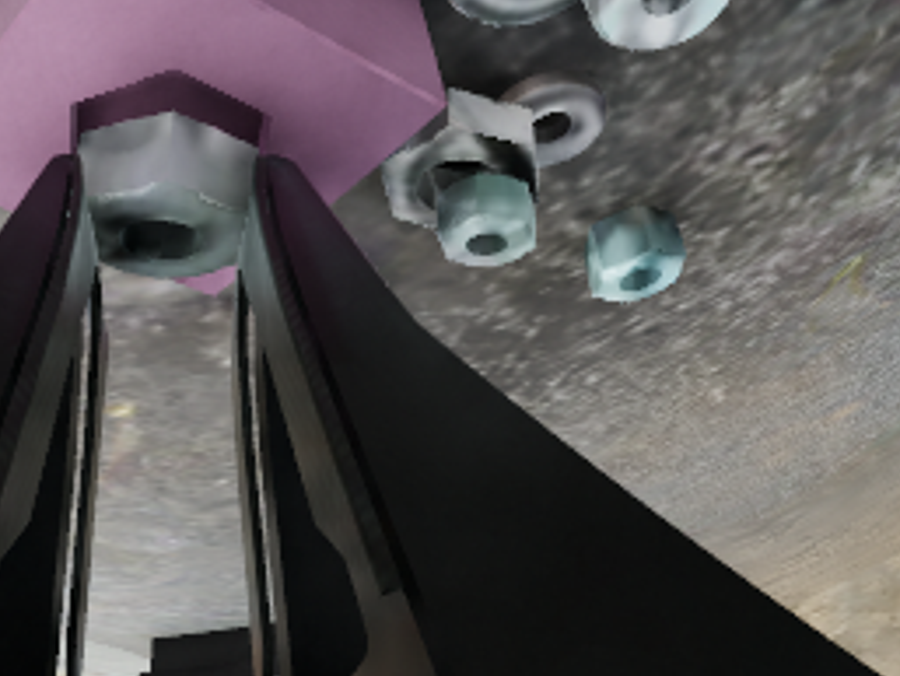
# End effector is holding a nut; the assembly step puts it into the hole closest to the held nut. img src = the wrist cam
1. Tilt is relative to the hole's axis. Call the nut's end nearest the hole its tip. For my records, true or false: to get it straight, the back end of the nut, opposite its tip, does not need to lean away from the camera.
True
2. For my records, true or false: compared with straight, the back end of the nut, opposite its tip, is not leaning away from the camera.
False
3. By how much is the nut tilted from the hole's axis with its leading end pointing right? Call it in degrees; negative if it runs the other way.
0.9
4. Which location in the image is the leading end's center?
(167, 163)
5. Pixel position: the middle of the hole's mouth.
(167, 150)
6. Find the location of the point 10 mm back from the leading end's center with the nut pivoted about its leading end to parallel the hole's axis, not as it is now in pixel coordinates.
(163, 233)
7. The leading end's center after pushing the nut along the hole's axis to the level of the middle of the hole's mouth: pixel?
(167, 152)
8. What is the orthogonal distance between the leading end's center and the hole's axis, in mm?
0.3 mm
